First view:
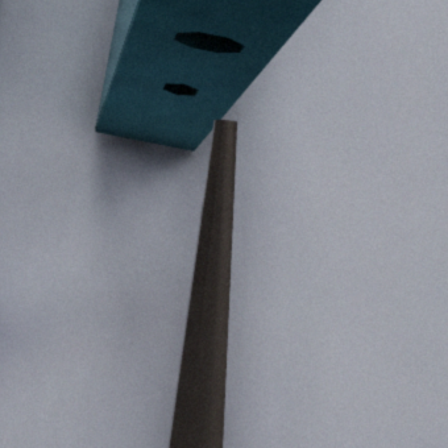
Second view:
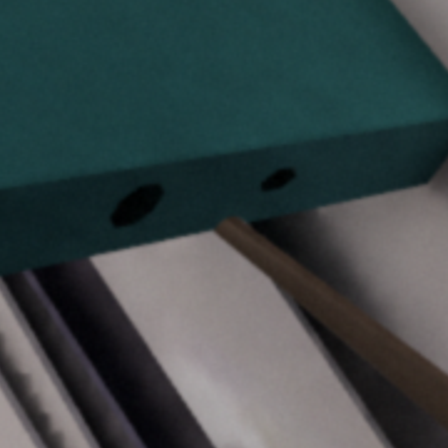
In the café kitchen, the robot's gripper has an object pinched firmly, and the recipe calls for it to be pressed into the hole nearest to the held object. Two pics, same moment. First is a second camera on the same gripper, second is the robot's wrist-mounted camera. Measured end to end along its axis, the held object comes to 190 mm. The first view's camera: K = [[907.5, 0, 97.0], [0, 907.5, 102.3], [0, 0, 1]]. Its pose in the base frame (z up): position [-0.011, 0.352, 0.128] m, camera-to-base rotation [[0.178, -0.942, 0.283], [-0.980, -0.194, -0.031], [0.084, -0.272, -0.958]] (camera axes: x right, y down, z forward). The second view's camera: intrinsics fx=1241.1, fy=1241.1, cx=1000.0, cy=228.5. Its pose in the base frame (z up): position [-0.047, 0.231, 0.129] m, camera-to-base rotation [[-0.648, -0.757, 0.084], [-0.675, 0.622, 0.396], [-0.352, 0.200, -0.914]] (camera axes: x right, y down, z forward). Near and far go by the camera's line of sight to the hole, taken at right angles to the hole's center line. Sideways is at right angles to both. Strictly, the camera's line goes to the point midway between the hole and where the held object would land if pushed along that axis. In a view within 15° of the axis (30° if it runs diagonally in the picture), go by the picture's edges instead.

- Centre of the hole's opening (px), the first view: (209, 42)
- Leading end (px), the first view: (225, 121)
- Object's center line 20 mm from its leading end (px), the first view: (207, 318)
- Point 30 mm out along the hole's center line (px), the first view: (161, 347)
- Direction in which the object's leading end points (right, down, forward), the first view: [0.10, -0.99, 0.08]
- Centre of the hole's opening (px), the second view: (137, 205)
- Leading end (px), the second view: (226, 224)
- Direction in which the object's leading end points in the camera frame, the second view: [-0.76, -0.64, -0.07]
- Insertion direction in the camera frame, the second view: [-0.65, -0.76, 0.08]
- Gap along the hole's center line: 6.5 mm
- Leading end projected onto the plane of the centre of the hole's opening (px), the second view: (188, 177)
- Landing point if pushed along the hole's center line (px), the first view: (234, 62)

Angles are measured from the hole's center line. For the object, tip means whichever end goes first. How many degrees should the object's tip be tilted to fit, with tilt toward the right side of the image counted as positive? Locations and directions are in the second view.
12.1°

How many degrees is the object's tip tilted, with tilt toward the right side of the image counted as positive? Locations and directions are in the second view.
-12.1°

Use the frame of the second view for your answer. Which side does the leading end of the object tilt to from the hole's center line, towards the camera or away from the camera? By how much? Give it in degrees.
3.4° towards

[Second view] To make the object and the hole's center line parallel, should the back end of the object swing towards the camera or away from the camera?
Towards

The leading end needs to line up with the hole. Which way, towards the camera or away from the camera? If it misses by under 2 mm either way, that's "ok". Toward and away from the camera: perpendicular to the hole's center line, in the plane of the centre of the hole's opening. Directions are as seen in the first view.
Towards
